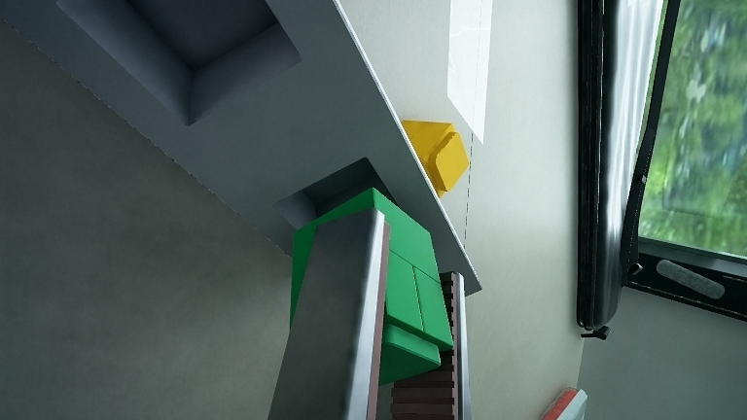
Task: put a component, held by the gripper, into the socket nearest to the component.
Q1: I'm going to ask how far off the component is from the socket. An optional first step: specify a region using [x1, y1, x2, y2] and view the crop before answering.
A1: [240, 40, 560, 360]
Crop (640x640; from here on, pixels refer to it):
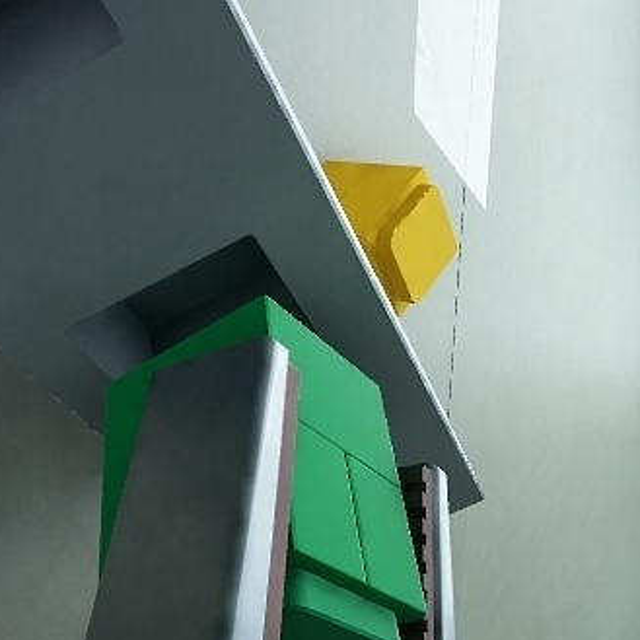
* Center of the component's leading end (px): x=246, y=386
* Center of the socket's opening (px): x=204, y=342
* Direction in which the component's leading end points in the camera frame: [-0.09, -0.78, 0.62]
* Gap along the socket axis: 7.6 mm
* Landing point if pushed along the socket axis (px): x=236, y=351
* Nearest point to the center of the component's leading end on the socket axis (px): x=213, y=377
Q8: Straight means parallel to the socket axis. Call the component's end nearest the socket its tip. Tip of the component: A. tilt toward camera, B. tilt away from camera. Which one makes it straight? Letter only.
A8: B
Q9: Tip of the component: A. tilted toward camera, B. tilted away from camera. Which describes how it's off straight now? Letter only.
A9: A
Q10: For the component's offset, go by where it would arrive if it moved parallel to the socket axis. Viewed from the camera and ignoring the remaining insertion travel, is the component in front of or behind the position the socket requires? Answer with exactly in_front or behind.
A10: behind
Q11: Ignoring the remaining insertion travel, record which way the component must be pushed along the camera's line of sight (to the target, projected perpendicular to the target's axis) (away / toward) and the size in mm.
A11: Toward, 4.2 mm
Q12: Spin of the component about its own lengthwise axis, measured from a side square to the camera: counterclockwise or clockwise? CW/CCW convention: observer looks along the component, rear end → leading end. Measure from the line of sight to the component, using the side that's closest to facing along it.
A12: Counterclockwise
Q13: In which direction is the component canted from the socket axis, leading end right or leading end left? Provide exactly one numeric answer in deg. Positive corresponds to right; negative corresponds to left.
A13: 9
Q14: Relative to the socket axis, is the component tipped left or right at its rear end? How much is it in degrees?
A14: Left, 9°
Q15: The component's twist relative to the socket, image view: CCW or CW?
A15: CCW
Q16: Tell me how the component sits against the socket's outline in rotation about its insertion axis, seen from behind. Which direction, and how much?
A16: Counterclockwise, 14 degrees
